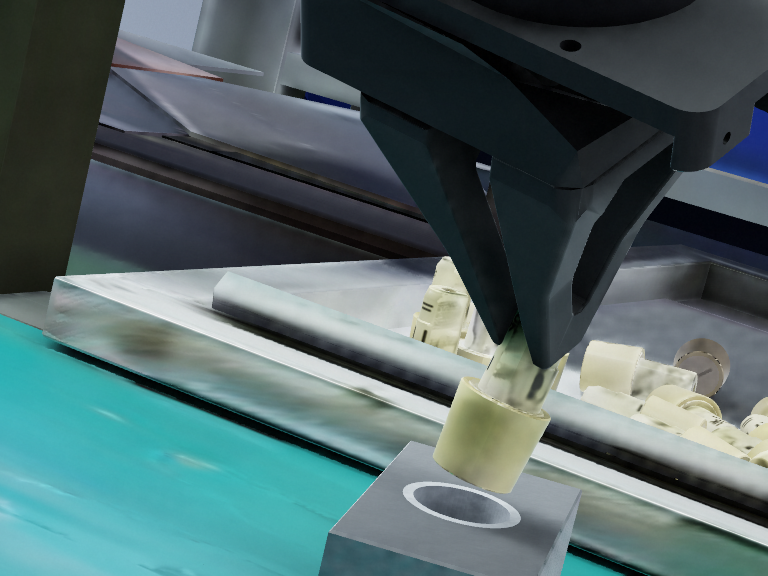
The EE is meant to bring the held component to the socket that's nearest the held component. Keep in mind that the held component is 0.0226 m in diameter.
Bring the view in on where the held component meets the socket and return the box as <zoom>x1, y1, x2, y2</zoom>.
<zoom>340, 306, 610, 576</zoom>
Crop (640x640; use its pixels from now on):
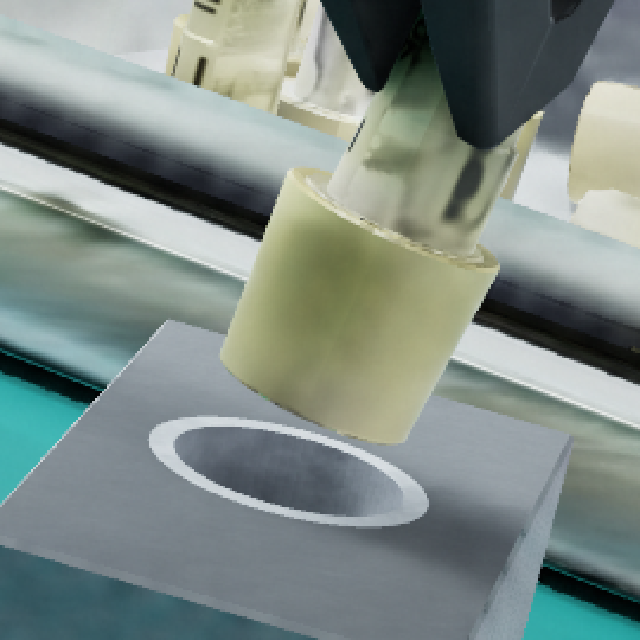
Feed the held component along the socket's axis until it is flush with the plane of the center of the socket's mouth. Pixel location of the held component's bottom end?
(291, 481)
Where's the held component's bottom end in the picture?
(311, 399)
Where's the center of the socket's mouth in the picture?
(288, 470)
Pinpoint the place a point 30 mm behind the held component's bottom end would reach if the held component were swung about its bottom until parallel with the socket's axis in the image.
(384, 103)
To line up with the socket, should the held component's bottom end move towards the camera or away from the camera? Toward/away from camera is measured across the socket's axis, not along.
Away
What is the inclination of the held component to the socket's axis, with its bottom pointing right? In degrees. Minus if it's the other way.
-11
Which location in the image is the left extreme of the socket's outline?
(172, 440)
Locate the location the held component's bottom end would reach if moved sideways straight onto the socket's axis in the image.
(308, 388)
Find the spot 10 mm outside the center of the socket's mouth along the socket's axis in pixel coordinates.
(312, 374)
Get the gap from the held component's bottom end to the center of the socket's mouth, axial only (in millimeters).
8.5 mm
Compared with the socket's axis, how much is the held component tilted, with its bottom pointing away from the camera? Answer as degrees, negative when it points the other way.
-4
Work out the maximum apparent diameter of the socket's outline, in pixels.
236 px
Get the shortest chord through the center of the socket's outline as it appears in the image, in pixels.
71 px
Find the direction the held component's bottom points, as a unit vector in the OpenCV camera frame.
[-0.40, 0.90, 0.14]
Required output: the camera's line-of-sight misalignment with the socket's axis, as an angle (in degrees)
73°
